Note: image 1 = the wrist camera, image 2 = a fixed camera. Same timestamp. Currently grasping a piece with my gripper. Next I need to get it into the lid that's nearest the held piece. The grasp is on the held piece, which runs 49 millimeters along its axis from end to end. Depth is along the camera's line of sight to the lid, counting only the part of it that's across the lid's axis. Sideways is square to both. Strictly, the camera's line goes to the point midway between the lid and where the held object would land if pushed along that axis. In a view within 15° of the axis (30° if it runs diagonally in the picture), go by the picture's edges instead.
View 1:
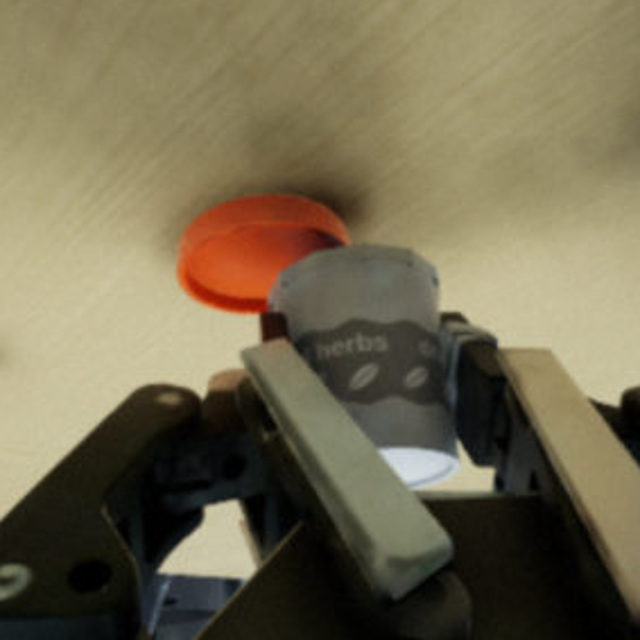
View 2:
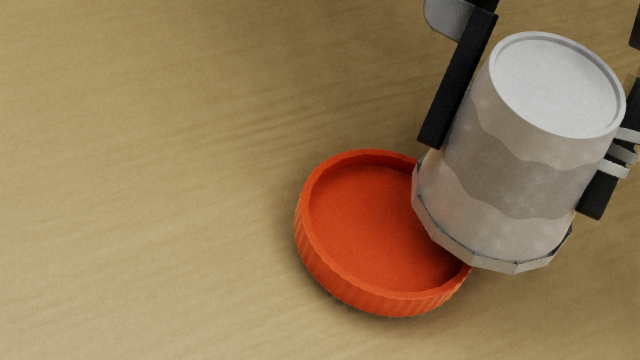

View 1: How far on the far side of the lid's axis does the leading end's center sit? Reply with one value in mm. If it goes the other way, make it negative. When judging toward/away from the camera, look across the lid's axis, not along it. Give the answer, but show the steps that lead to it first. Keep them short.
View 1: leading end at [351, 291], lid at [264, 273]
View 2: leading end at [488, 206], lid at [390, 221]
Let g be the gap along the axis, d the offset away from view 1's camera, and s the offset to the right in view 1
s ≈ 23.6 mm
In view 1 it looks 6.7 mm out along the axis: 0.85 g + 0.52 d - 0.04 s = 6.7
In view 2 it looks 15.8 mm out along the axis: 0.66 g - 0.73 d + 0.15 s = 15.8
Solving: g = 12.4 mm, d = -5.6 mm
=> -5.6

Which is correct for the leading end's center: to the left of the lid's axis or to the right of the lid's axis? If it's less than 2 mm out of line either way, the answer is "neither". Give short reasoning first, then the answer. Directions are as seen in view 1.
Leading end at [351, 291], lid at [264, 273]
Gap along the axis ≈ 12.2 mm
Pushed straight in, it lands at [345, 254]
Its miss has a component of 82.9 px right
Scale that way ≈ 3.52 px/mm
Offset = 82.9 / 3.52 = 23.6 mm
=> Right

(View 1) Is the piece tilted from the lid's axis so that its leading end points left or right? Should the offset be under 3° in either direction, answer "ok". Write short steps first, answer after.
Leading end at [351, 291]
30 mm back along its center line: [366, 395]
If it were straight, that would be at [367, 396]
The difference has a component of 1.4 px left
At about 4.13 px/mm, that's 1.4 / 4.13 = 0.3 mm
Its back end leans asin(0.3 / 30) = 1° that way, so its leading end points right
=> ok

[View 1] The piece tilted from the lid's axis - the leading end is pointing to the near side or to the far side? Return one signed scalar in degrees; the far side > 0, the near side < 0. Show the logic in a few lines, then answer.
Leading end at [351, 291]
30 mm back along its center line: [366, 395]
If it were straight, that would be at [367, 396]
The difference has a component of 1.2 px to the near side
At about 1.45 px/mm, that's 1.2 / 1.45 = 0.8 mm
Its back end leans asin(0.8 / 30) = 2° that way, so its leading end points to the far side
=> 2

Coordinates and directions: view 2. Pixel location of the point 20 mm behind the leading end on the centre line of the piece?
[515, 159]

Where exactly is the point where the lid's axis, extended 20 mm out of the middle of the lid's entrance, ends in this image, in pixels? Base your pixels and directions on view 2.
[413, 176]

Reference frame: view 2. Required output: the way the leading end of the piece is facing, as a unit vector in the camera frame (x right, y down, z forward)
[-0.26, 0.63, 0.73]

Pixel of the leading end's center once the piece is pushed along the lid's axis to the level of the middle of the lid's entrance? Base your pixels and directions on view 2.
[473, 232]

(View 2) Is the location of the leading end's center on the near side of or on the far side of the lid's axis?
Far side
